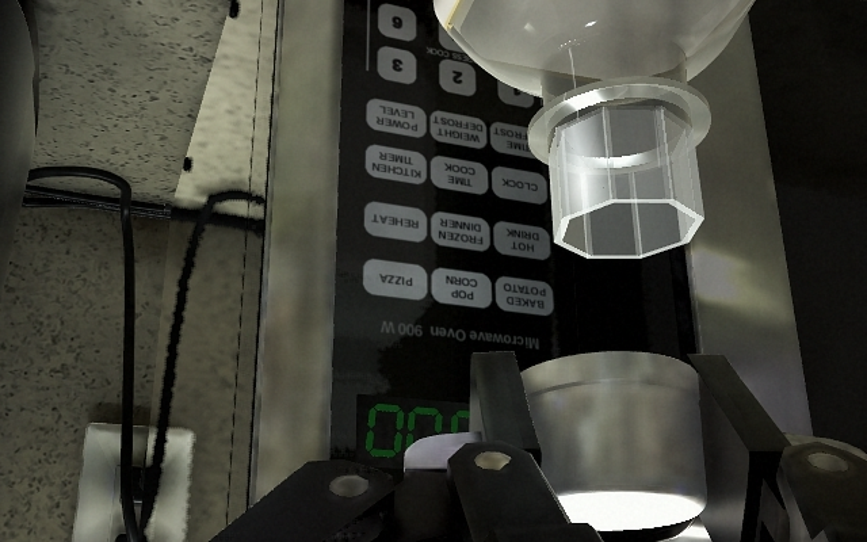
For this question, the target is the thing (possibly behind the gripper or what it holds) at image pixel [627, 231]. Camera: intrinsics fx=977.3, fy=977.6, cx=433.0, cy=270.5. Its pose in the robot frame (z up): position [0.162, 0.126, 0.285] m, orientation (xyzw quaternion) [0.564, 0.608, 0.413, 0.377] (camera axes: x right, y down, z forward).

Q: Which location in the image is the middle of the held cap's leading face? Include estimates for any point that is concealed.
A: [601, 384]
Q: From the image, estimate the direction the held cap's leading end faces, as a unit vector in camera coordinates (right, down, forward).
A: [0.00, -0.90, 0.44]
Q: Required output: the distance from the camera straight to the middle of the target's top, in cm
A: 17.6 cm
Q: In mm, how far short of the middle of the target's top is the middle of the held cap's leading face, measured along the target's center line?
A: 26.9 mm
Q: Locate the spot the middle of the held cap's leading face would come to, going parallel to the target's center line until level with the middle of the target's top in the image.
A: [591, 238]
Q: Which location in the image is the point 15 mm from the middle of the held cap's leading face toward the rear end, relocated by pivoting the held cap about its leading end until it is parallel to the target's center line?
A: [608, 473]
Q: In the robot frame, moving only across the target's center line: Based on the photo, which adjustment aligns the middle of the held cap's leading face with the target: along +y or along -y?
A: +y
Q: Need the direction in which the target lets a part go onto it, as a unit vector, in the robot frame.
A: [0.00, 0.00, -1.00]
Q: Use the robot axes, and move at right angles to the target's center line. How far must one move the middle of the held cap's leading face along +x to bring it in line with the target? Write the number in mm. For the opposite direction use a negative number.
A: -3.4
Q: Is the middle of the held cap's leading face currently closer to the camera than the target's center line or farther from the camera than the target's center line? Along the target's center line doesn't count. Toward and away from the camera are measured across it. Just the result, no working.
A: farther
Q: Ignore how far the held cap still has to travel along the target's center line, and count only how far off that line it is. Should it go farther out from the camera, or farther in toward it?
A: Farther in toward the camera, 1.7 mm.
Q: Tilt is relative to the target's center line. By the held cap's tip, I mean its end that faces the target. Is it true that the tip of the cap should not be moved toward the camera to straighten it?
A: No
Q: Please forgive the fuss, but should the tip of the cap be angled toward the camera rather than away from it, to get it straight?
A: Yes
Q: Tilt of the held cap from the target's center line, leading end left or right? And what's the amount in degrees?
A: 0°
